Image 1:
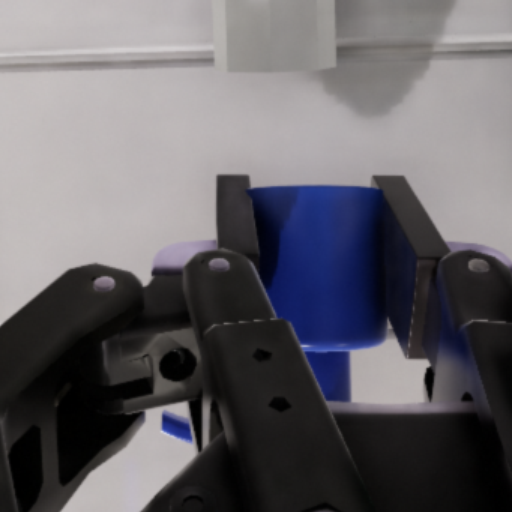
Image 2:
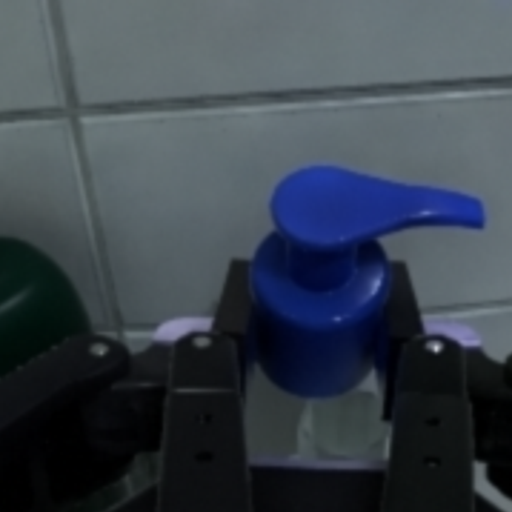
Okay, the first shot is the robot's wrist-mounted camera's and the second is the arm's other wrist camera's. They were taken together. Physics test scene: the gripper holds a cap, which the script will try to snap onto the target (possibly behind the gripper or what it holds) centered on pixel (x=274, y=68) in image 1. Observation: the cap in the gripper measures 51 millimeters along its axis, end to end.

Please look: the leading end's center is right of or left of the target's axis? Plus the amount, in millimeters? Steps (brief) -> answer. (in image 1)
Leading end at (312, 190), target at (274, 68)
Gap along the axis ≈ 26.4 mm
Pushed straight on, it lands at (309, 66)
Its miss has a component of 34.4 px right
Scale that way ≈ 4.8 px/mm
Offset = 34.4 / 4.8 = 7.2 mm
Answer: right, 7.2 mm
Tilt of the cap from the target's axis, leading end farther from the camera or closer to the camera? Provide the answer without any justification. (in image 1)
farther
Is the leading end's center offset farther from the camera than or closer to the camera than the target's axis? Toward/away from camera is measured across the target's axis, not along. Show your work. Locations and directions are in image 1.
Image 1: leading end at (312, 190), target at (274, 68)
Image 2: leading end at (316, 343), target at (345, 420)
Let g be the gap along the axis, d the offset away from image 1's camera, and s the offset to the right in image 1
s ≈ 7.2 mm
In image 1 it looks 26.2 mm out along the axis: 1.0 g - 0.06 d = 26.2
In image 2 it looks 18.6 mm out along the axis: 0.66 g + 0.74 d - 0.12 s = 18.6
Solving: g = 26.4 mm, d = 2.8 mm
Answer: farther
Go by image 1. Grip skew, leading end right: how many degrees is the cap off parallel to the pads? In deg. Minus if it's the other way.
0
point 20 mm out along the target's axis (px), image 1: (277, 163)
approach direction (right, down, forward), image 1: [-0.03, -1.00, -0.09]
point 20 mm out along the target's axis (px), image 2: (347, 366)
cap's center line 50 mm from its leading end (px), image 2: (322, 205)
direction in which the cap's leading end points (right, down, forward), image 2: [0.08, 0.75, 0.66]
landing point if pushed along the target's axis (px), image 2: (317, 415)
